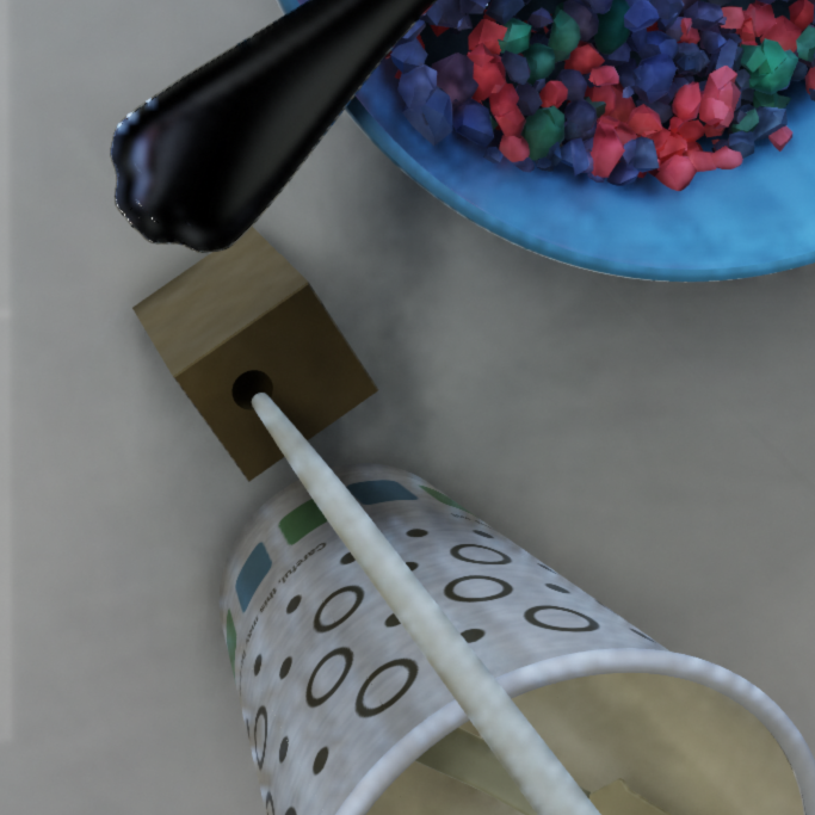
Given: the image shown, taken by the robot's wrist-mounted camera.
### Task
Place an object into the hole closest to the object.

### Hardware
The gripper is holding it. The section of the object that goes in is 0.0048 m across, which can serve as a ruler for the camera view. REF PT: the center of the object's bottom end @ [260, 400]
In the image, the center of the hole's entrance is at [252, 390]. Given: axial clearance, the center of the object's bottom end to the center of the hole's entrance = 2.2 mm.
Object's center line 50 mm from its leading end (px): [346, 517]
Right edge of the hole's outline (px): [273, 388]
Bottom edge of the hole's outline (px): [252, 410]
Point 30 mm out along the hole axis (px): [298, 453]
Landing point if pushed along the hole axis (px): [257, 396]
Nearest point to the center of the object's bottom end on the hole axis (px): [255, 394]
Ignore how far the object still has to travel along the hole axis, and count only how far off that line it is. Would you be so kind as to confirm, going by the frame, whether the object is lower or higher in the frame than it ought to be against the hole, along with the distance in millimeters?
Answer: Lower, 1 mm
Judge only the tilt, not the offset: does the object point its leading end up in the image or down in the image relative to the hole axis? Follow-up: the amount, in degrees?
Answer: 0°
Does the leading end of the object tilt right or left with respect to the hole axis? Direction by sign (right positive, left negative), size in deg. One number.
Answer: 0
